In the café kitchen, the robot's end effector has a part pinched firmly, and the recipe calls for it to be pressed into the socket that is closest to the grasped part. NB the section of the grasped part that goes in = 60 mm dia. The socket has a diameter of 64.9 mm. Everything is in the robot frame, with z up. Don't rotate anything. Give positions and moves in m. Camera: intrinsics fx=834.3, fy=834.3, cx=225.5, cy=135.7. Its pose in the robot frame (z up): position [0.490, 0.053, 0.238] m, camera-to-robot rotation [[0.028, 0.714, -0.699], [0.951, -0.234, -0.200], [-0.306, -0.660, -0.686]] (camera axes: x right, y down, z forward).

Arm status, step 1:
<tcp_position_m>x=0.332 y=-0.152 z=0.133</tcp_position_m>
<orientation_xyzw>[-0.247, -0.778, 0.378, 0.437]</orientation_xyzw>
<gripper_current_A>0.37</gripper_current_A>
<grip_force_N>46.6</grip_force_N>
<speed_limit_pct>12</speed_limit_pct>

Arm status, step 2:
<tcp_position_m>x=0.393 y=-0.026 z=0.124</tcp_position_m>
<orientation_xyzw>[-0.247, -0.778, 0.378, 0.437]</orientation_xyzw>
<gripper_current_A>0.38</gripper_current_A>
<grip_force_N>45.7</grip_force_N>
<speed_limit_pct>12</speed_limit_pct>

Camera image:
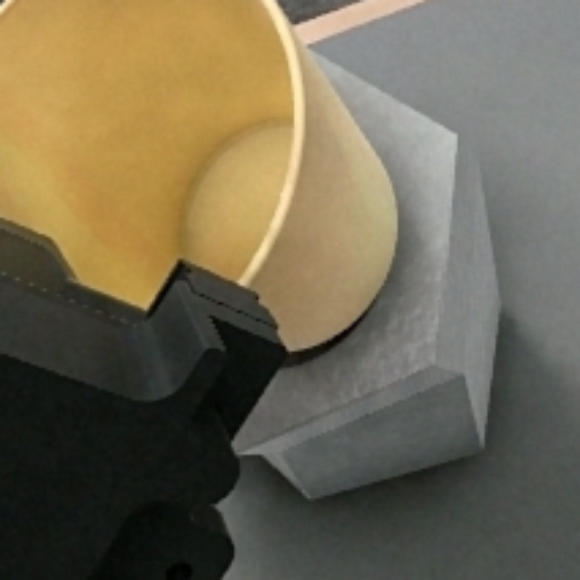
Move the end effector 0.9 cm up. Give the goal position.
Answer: x=0.393 y=-0.026 z=0.133
